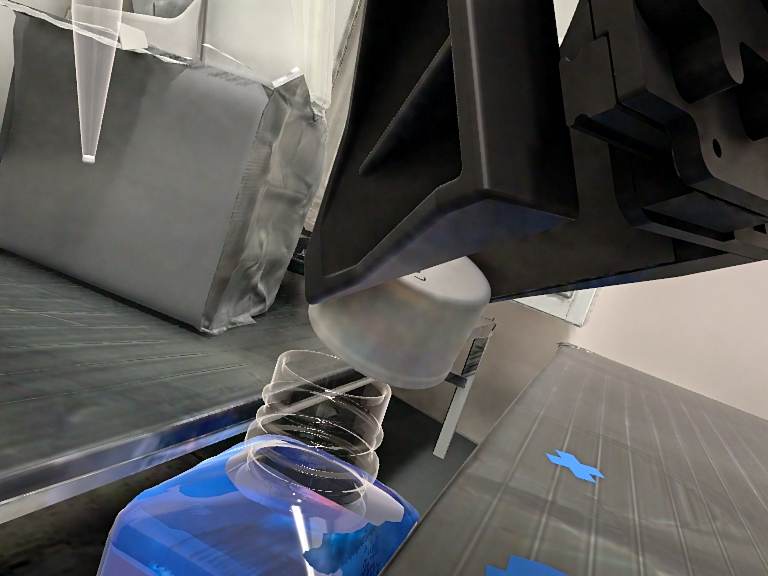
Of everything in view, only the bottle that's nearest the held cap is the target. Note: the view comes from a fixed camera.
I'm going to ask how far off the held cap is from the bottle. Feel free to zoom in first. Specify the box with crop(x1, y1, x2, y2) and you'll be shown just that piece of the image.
crop(220, 230, 500, 510)
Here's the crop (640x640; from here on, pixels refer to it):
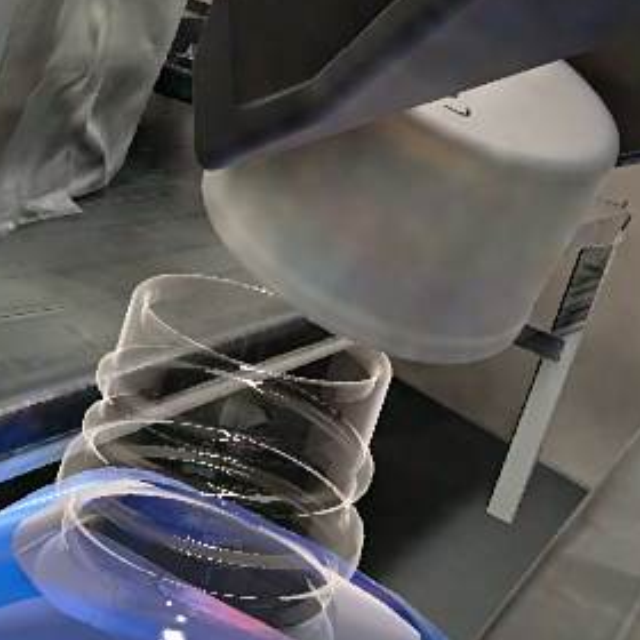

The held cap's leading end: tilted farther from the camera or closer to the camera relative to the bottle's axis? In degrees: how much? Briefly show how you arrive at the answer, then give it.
If it were straight, the held cap would be seen about 78° from end-on
It's seen about 60° from end-on
Its rear end leans 78 - 60 = 18° closer to the camera, so its leading end points farther from the camera
Answer: 18 degrees farther

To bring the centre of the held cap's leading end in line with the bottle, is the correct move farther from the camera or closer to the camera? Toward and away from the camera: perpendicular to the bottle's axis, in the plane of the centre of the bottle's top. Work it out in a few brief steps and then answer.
Leading end at (366,241), bottle at (264,324)
Gap along the axis ≈ 15.3 mm
Pushed straight on, it lands at (323,362)
Its miss has a component of 16.3 px closer to the camera
Scale that way ≈ 2.51 px/mm
Offset = 16.3 / 2.51 = 6.5 mm
Answer: Farther

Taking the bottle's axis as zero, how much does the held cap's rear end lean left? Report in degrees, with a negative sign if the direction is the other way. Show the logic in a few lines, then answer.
Leading end at (366,241)
20 mm back along its center line: (442,100)
If it were straight, that would be at (422,77)
The difference has a component of 24.7 px right
At about 9.0 px/mm, that's 24.7 / 9.0 = 2.7 mm
Its rear end leans asin(2.7 / 20) = 8° that way, so its leading end points left
Answer: -8
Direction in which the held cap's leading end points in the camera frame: [-0.42, 0.80, 0.43]
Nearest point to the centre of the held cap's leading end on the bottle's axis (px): (304,207)
